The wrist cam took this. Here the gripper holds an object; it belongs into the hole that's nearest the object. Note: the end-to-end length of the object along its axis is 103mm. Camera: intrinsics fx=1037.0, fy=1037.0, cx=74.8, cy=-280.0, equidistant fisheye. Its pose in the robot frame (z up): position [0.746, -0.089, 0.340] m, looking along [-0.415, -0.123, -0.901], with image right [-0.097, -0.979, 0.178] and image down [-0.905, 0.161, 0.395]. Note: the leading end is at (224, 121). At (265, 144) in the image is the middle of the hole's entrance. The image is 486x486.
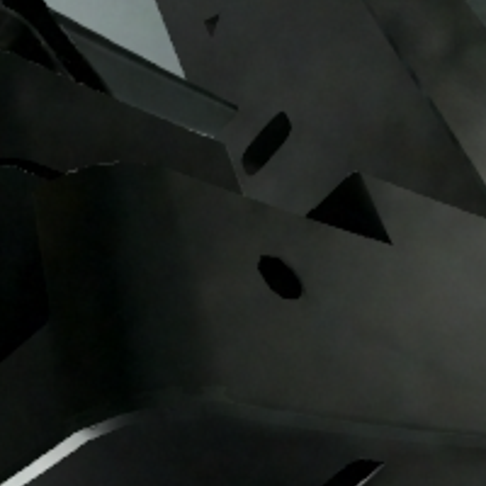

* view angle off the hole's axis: 51°
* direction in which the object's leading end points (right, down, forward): [0.80, 0.50, 0.33]
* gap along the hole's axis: 12.6 mm
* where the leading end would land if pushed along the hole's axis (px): (282, 137)
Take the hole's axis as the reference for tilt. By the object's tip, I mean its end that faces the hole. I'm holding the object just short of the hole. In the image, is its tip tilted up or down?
Down
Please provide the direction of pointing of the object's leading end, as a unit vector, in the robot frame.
[-0.66, -0.75, 0.04]
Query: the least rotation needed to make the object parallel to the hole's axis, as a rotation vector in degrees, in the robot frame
[2, -1, 5]
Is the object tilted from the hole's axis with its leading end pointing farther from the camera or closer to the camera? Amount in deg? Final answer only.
1° farther
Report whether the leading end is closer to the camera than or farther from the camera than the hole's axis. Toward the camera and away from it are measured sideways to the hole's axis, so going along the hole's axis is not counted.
closer
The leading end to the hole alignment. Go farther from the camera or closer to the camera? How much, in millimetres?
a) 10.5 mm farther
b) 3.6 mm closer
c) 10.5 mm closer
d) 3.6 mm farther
d
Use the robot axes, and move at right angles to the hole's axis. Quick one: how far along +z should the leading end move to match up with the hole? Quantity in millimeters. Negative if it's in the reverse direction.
-1.8
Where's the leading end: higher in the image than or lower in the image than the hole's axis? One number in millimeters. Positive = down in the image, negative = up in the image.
-1.9
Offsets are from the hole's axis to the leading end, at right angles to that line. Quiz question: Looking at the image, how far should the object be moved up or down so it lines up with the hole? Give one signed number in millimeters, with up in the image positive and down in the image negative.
-1.9 mm
